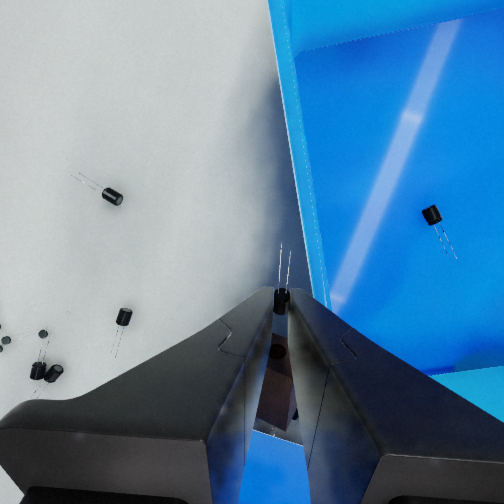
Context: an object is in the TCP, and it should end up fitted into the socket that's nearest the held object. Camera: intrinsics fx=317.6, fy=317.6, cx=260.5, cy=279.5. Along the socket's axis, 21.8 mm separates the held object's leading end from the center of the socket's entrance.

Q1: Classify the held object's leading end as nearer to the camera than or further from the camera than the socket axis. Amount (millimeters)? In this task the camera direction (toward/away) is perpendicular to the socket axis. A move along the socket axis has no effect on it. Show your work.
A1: Leading end at (280, 308), socket at (276, 351)
Gap along the axis ≈ 21.8 mm
Pushed straight in, it lands at (277, 348)
Its miss has a component of 3.1 px further from the camera
Scale that way ≈ 2.05 px/mm
Offset = 3.1 / 2.05 = 1.5 mm
=> 1.5 mm further
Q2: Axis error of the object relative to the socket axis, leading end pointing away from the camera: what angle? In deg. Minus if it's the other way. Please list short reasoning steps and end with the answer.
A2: Leading end at (280, 308)
20 mm back along its center line: (284, 267)
If it were straight, that would be at (283, 262)
The difference has a component of 4.3 px nearer to the camera
At about 1.94 px/mm, that's 4.3 / 1.94 = 2.2 mm
Its back end leans asin(2.2 / 20) = 6° that way, so its leading end points further from the camera
=> 6
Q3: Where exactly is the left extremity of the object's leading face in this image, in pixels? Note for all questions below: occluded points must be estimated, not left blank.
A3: (271, 308)
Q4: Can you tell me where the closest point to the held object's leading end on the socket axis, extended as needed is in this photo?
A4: (279, 312)
